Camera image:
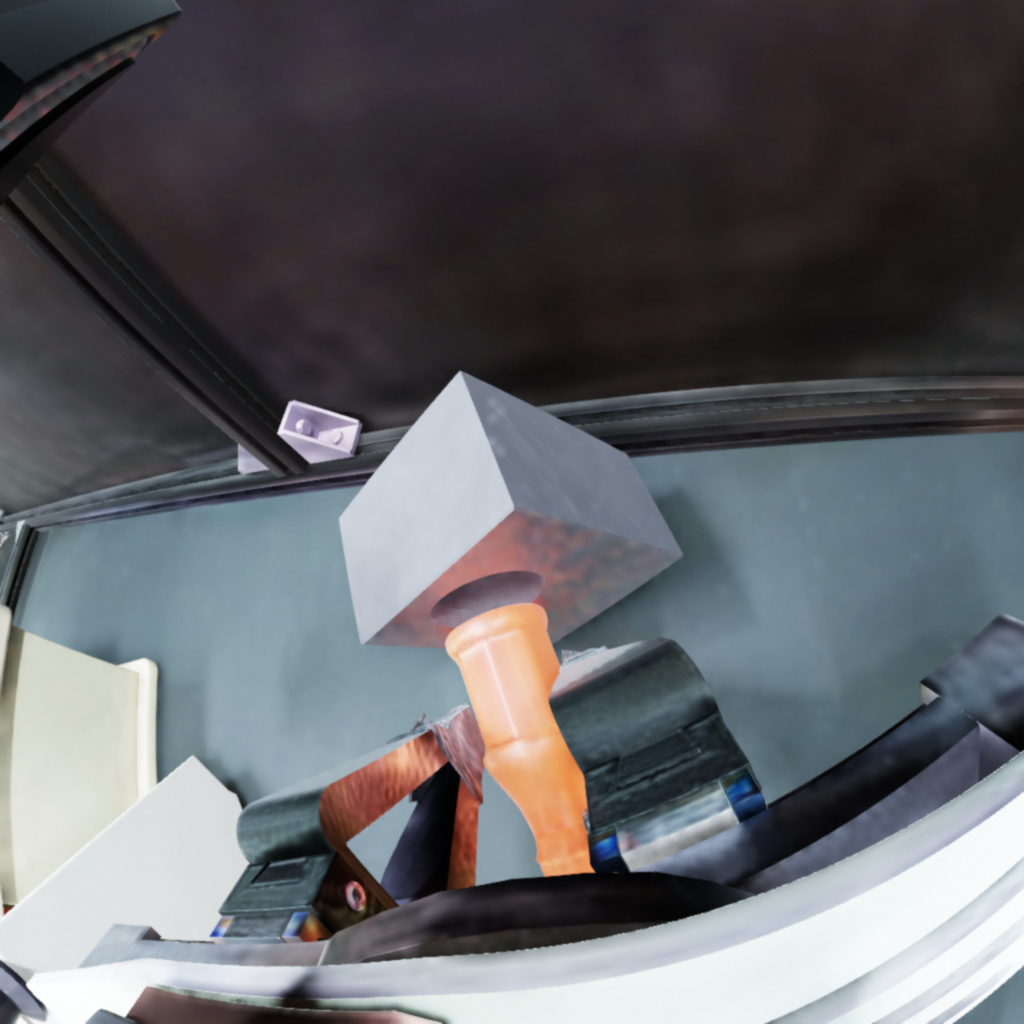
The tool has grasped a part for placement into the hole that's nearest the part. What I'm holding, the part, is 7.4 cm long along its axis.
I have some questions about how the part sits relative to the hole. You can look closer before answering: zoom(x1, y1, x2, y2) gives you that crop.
zoom(310, 484, 850, 1024)
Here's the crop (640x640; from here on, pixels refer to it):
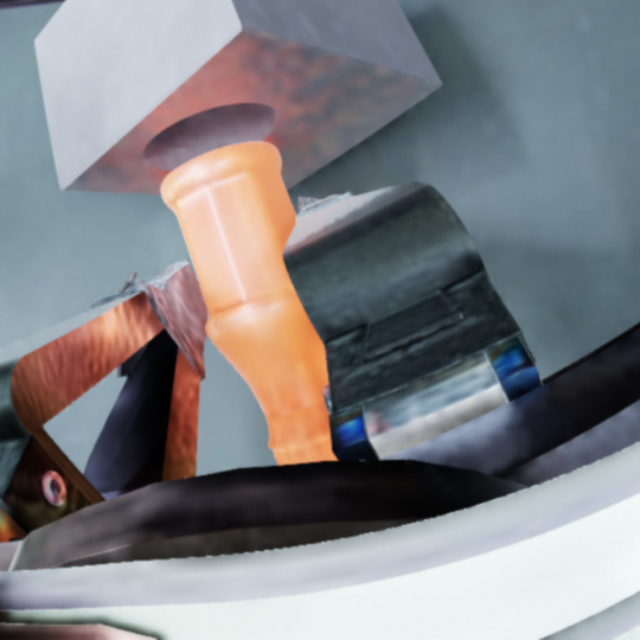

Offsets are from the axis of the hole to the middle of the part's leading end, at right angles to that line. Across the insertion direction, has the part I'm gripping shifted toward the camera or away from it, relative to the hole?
It has shifted away from the camera.

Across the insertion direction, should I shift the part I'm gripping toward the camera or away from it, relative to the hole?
I should shift it toward the camera.

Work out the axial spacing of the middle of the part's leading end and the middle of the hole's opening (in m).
0.001

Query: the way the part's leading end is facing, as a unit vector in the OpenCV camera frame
[-0.33, -0.82, 0.47]

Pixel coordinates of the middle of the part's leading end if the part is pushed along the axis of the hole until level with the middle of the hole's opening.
(215,161)

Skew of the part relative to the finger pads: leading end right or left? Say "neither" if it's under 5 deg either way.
neither

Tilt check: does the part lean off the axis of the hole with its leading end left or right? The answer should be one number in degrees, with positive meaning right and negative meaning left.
-1

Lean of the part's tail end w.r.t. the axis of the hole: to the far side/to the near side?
far side

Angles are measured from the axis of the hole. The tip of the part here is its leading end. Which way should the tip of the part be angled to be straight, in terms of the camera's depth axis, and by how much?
Away from the camera, 4°

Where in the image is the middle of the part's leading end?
(217,166)

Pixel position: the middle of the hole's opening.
(211,139)

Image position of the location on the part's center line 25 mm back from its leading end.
(252,262)

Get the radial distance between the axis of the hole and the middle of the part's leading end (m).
0.014

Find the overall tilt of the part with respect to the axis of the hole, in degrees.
4
